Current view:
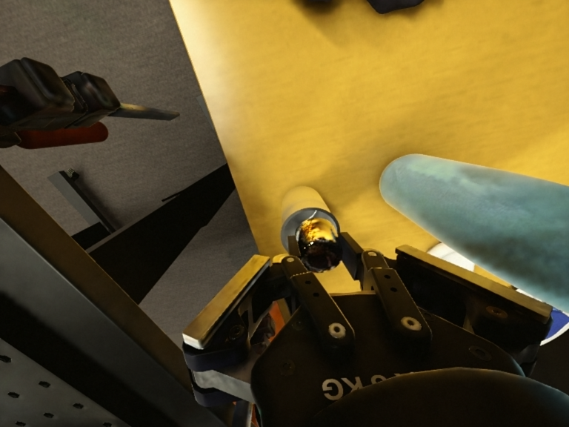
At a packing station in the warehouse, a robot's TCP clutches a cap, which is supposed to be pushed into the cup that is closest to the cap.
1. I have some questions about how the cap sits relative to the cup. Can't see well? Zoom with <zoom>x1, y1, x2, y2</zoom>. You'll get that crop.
<zoom>250, 190, 370, 310</zoom>
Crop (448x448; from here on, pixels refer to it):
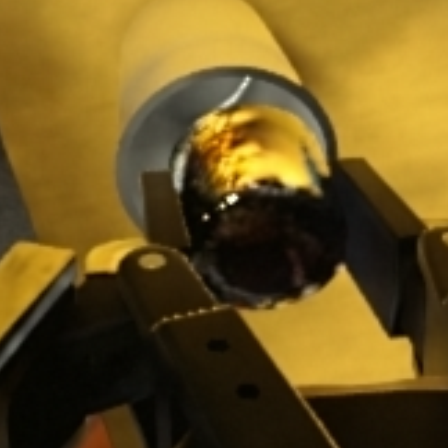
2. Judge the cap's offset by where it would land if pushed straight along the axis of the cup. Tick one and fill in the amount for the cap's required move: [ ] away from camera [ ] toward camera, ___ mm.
Away from camera, 3.5 mm
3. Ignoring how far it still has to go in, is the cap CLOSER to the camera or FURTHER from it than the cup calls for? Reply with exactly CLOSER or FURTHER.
CLOSER
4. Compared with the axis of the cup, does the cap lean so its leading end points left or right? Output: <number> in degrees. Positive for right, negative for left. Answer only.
3
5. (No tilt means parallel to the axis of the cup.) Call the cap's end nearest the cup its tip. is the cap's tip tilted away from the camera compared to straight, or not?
no
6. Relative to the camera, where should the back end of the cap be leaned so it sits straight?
Toward the camera
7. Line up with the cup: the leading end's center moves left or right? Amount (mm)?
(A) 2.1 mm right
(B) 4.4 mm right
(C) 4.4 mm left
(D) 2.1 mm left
C
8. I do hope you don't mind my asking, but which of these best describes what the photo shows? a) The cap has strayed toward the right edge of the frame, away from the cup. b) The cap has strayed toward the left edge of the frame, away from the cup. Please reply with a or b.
a
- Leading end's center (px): [243, 166]
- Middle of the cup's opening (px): [226, 167]
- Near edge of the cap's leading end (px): [225, 105]
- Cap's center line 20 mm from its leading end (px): [256, 221]
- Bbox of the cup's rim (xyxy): [126, 75, 325, 251]
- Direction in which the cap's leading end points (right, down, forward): [-0.01, -0.53, 0.85]
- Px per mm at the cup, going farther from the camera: 3.4
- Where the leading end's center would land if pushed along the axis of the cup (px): [239, 151]
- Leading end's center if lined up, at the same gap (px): [230, 182]
